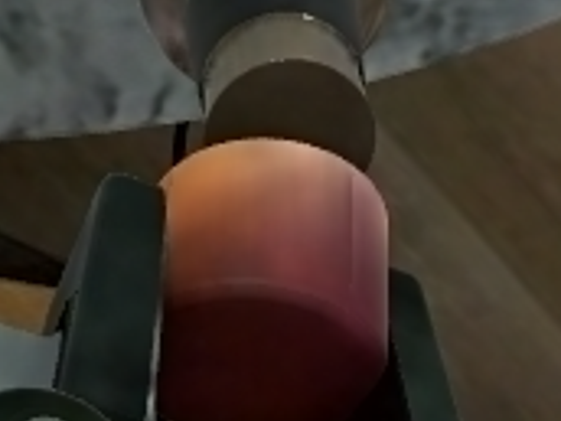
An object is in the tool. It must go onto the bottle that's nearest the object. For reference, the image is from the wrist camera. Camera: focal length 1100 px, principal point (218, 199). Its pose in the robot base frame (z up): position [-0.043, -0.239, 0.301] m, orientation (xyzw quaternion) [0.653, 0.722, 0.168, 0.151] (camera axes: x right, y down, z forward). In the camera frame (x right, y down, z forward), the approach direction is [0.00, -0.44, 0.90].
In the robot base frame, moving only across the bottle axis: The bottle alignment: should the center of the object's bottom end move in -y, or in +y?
+y
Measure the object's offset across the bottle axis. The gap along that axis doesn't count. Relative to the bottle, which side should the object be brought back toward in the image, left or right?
Right
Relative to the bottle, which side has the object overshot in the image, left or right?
Left
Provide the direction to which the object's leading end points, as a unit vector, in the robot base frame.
[-0.34, 0.06, -0.94]
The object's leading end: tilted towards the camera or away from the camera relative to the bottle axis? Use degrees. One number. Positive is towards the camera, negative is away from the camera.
19
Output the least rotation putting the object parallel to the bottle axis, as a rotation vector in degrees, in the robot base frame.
[-4, -20, 0]
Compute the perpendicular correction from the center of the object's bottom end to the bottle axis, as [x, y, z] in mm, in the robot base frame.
[-0.4, 3.7, 0.0]
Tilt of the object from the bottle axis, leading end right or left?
right
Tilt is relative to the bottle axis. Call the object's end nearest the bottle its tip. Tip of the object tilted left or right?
Right
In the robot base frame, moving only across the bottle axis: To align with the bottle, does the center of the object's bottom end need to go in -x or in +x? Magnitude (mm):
-x, 0.4 mm
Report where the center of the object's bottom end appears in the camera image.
(266, 225)
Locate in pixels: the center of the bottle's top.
(289, 141)
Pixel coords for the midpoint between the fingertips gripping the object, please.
(234, 291)
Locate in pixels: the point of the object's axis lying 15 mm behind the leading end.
(257, 340)
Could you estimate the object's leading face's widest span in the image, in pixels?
240 px
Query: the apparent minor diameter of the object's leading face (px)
163 px
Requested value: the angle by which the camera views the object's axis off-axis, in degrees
47 degrees
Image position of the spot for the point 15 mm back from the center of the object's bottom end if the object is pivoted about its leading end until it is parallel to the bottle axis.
(273, 300)
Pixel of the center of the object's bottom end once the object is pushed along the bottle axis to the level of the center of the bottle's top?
(259, 141)
